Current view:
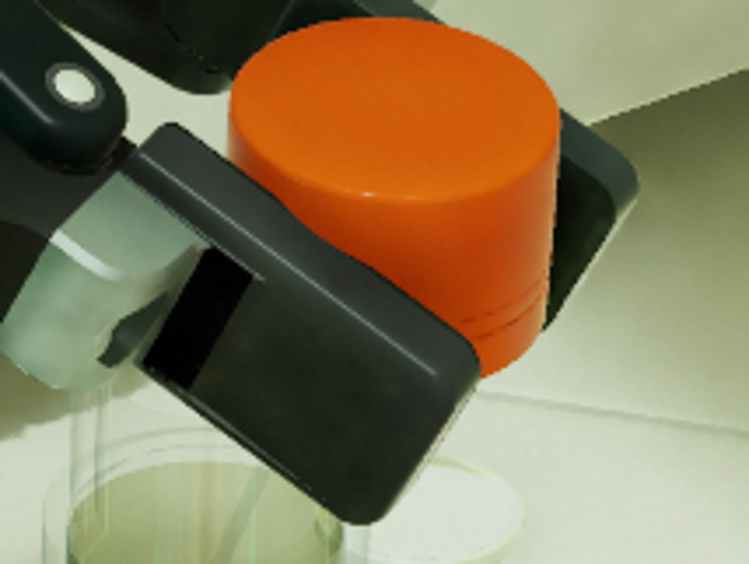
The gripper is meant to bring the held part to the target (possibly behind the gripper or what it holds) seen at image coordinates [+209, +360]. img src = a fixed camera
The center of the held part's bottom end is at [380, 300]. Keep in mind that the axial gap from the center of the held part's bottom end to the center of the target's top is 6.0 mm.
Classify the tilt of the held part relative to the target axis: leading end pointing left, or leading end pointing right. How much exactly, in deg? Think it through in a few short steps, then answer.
Leading end at [380, 300]
20 mm back along its center line: [393, 125]
If it were straight, that would be at [386, 116]
The difference has a component of 7.7 px right
At about 10.67 px/mm, that's 7.7 / 10.67 = 0.7 mm
Its top leans asin(0.7 / 20) = 2° that way, so its leading end points left
=> 2° left
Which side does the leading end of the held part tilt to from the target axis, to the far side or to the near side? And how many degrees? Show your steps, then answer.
If it were straight, the held part would be seen about 60° from end-on
It's seen about 55° from end-on
Its top leans 60 - 55 = 5° to the near side, so its leading end points to the far side
=> 5° to the far side
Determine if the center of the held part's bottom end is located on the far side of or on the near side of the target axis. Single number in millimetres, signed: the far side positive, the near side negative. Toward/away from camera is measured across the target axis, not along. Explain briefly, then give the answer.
Leading end at [380, 300], target at [209, 360]
Gap along the axis ≈ 6.0 mm
Pushed straight on, it lands at [378, 354]
Its miss has a component of 9.5 px to the far side
Scale that way ≈ 5.41 px/mm
Offset = 9.5 / 5.41 = 1.8 mm
=> 1.8
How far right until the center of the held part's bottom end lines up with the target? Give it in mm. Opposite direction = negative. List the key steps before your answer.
Leading end at [380, 300], target at [209, 360]
Gap along the axis ≈ 6.0 mm
Pushed straight on, it lands at [378, 354]
Its miss has a component of 169.0 px right
Scale that way ≈ 10.49 px/mm
Offset = 169.0 / 10.49 = 16.1 mm
=> -16.1
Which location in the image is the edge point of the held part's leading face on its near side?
[378, 398]
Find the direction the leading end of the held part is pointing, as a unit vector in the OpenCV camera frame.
[-0.08, 0.84, 0.53]
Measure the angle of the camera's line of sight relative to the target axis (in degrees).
59
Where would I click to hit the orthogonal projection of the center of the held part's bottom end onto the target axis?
[210, 305]
